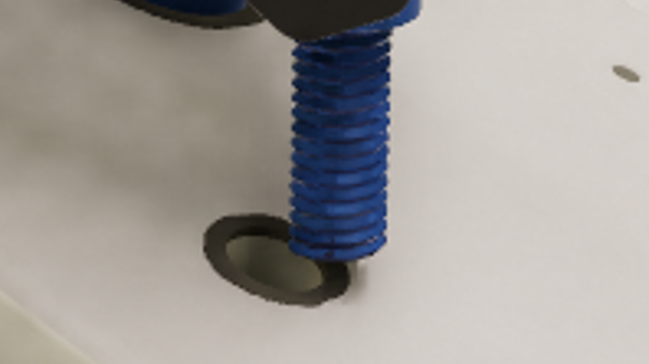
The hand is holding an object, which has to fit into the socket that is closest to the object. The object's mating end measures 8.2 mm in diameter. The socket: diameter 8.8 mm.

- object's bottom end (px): (337, 245)
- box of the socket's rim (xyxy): [226, 226, 326, 291]
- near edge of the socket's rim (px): (265, 285)
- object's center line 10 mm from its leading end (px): (340, 130)
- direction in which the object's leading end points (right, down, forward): [-0.03, 0.99, 0.16]
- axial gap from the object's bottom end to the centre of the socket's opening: 2.6 mm
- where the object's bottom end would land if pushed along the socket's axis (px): (327, 271)
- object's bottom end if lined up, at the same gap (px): (286, 232)
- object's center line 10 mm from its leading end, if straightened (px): (376, 146)

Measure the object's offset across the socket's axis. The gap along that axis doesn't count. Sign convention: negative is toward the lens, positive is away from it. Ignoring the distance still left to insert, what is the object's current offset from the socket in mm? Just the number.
1.1

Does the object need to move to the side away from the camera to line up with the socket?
No

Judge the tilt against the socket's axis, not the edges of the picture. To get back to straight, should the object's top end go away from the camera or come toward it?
Toward

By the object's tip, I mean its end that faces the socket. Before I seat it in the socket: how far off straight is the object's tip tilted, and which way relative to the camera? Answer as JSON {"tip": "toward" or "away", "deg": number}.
{"tip": "toward", "deg": 9}

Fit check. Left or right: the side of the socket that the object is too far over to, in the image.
Right

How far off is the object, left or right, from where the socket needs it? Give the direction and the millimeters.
4.4 mm right

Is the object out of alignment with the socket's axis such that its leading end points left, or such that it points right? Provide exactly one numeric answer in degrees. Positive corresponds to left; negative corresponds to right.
-19

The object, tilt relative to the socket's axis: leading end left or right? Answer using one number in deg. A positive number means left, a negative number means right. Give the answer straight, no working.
-19
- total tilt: 21°
